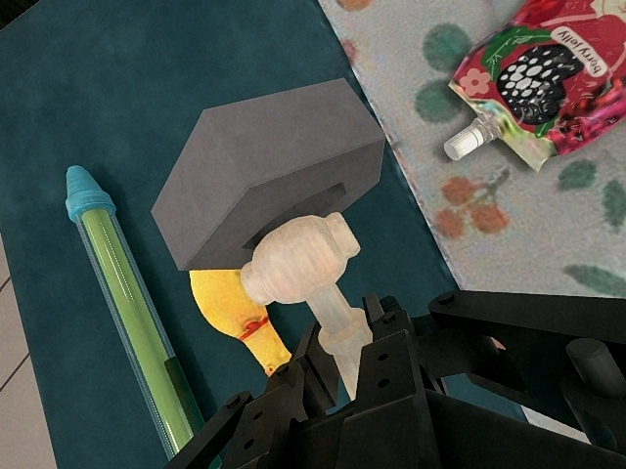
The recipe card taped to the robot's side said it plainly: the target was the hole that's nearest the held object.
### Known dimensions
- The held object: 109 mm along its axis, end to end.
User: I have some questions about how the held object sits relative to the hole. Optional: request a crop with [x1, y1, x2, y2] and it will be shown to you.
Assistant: [110, 129, 450, 469]
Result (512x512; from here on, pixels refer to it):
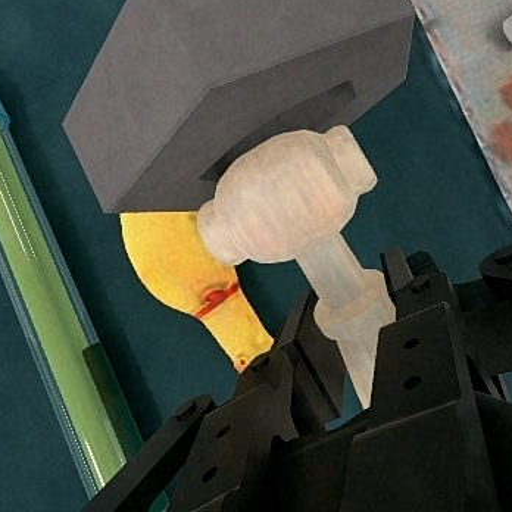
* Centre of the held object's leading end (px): (256, 147)
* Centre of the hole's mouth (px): (280, 136)
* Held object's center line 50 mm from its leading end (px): (349, 295)
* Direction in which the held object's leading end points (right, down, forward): [-0.51, -0.84, -0.17]
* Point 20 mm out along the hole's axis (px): (315, 193)
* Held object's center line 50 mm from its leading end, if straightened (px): (356, 320)
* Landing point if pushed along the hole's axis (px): (250, 137)
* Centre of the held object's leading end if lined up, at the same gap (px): (285, 144)
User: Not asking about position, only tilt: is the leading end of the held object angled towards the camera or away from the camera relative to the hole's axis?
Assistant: Towards
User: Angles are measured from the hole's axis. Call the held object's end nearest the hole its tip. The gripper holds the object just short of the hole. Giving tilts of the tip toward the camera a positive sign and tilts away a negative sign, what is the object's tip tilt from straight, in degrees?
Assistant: +21°
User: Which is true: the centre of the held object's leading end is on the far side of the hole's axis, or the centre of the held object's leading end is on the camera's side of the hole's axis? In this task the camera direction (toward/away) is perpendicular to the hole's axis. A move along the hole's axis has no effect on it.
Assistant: Camera's side
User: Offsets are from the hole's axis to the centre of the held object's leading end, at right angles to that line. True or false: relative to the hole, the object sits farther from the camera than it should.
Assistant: False
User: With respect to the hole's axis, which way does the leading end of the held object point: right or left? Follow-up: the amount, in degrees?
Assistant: Left, 1 degree
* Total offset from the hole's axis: 15 mm
